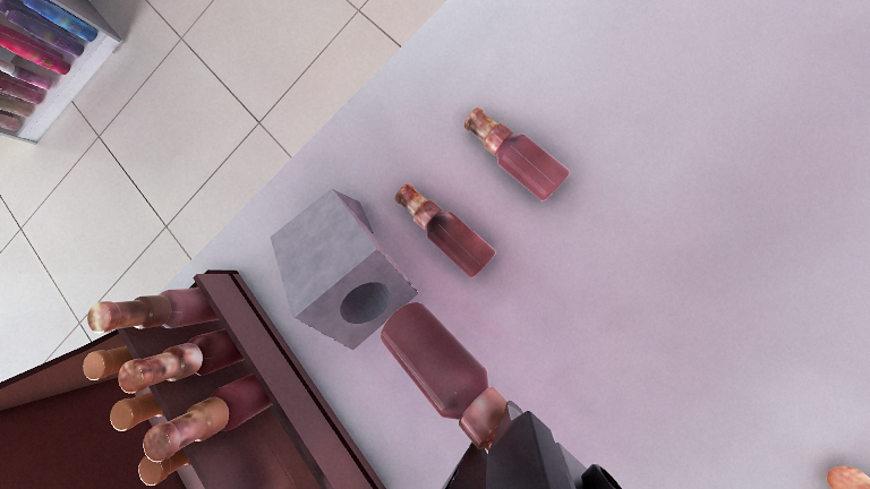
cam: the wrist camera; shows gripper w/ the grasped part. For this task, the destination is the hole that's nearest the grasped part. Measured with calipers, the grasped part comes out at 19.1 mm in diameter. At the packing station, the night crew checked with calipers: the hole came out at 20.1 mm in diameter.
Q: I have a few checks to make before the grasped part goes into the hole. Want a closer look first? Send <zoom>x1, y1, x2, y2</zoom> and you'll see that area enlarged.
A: <zoom>260, 219, 530, 489</zoom>
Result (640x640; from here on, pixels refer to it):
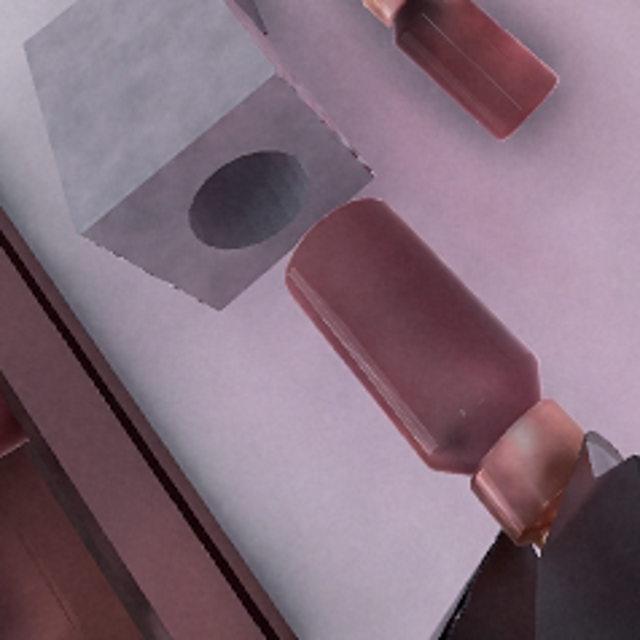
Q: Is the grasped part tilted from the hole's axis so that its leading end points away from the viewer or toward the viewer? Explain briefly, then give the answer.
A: If it were straight, the grasped part would be seen about 53° from end-on
It's seen about 65° from end-on
Its tail end leans 65 - 53 = 12° away from the viewer, so its leading end points toward the viewer
Answer: Toward
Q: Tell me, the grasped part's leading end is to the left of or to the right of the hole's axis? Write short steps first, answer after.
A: Leading end at [333, 240], hole at [251, 201]
Gap along the axis ≈ 16.0 mm
Pushed straight in, it lands at [290, 174]
Its miss has a component of 46.8 px to the right
Scale that way ≈ 6.36 px/mm
Offset = 46.8 / 6.36 = 7.4 mm
Answer: Right
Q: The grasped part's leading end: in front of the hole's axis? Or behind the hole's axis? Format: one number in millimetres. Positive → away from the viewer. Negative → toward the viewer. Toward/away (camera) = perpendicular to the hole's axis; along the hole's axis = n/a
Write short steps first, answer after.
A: Leading end at [333, 240], hole at [251, 201]
Gap along the axis ≈ 16.0 mm
Pushed straight in, it lands at [290, 174]
Its miss has a component of 2.7 px toward the viewer
Scale that way ≈ 4.21 px/mm
Offset = 2.7 / 4.21 = 0.6 mm
Answer: -0.6
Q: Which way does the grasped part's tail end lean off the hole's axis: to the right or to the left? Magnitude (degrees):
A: 8° right
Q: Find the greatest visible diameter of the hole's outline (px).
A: 129
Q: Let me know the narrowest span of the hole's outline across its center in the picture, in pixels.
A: 85
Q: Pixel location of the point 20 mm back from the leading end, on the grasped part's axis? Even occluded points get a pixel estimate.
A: [423, 342]
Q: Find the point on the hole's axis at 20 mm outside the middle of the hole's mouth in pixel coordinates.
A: [302, 290]
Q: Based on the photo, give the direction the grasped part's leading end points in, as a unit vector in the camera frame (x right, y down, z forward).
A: [-0.66, -0.56, 0.51]
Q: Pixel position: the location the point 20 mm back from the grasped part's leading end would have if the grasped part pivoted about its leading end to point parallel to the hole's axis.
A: [401, 345]
